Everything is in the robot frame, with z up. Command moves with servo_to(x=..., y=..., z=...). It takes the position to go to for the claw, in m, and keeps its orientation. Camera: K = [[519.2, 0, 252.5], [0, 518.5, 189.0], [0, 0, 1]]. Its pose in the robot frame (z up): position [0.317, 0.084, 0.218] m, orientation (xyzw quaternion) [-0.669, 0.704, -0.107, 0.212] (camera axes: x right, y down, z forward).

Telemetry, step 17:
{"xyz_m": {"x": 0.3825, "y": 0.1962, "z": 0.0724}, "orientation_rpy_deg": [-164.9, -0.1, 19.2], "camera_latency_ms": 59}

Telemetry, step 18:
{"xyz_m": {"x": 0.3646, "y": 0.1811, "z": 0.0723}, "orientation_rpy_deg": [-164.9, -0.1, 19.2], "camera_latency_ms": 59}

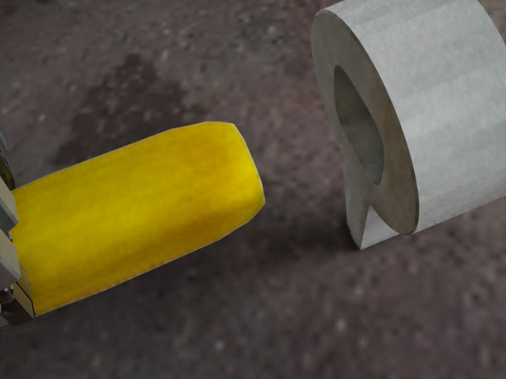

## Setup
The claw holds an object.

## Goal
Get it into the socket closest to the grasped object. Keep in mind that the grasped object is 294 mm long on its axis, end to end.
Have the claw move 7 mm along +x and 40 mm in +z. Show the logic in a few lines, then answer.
Now at {"x": 0.3646, "y": 0.1811, "z": 0.0723}
Move by {"x": 0.0070, "y": 0.0000, "z": 0.0400}
x: 0.3646 + 0.0070 = 0.3716
y: 0.1811 + 0.0000 = 0.1811
z: 0.0723 + 0.0400 = 0.1123
Answer: servo_to(x=0.3716, y=0.1811, z=0.1123)
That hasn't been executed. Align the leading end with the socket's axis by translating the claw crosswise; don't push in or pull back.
servo_to(x=0.3610, y=0.1798, z=0.0751)
